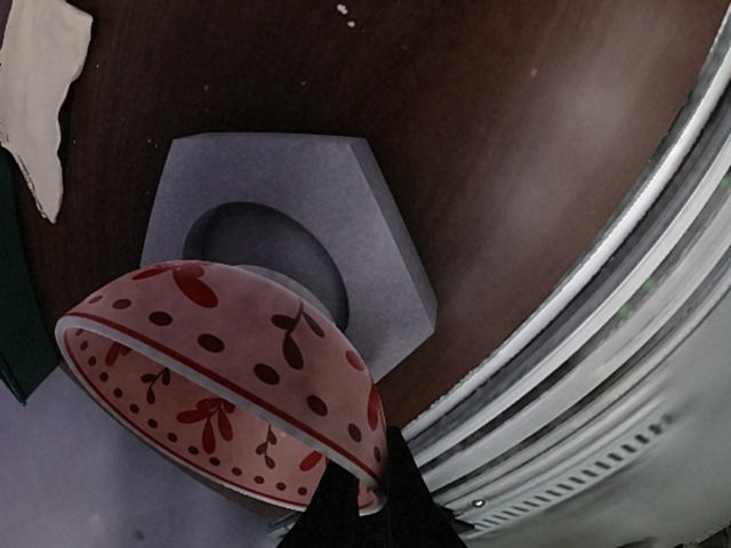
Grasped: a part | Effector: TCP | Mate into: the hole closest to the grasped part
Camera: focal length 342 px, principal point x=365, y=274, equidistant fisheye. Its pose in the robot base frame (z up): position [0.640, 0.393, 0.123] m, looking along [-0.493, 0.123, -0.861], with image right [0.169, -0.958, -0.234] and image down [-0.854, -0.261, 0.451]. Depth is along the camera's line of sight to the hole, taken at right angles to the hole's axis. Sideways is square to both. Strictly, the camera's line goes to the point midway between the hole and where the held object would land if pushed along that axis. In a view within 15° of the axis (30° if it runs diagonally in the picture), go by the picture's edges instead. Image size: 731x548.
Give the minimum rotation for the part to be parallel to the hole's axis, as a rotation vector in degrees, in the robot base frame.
[-3, 11, 0]
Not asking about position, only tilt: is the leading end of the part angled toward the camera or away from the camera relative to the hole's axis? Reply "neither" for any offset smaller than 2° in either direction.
Toward
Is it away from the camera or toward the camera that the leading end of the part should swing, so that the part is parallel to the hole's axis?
Away
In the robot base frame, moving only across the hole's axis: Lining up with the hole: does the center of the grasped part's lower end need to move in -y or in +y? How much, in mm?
+y, 10.2 mm
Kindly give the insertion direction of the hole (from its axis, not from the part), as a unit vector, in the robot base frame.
[0.00, 0.00, -1.00]
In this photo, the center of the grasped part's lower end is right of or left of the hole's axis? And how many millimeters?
Right, 11.0 mm
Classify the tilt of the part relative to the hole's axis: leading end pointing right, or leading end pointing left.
Left
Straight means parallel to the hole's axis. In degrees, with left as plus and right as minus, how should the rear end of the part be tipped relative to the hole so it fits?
+8°
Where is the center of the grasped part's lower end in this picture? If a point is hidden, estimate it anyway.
x=269, y=321
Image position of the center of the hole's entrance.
x=256, y=295
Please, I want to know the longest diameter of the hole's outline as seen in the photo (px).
191 px
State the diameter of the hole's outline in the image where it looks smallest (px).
139 px
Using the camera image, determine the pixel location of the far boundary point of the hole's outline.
x=220, y=340
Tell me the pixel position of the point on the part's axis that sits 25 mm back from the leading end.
x=242, y=372
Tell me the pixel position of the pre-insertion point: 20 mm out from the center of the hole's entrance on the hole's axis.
x=230, y=323
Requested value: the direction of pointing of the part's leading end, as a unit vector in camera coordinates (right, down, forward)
[0.22, -0.62, 0.75]
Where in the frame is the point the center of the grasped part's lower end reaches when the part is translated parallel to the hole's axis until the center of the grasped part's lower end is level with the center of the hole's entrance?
x=278, y=311
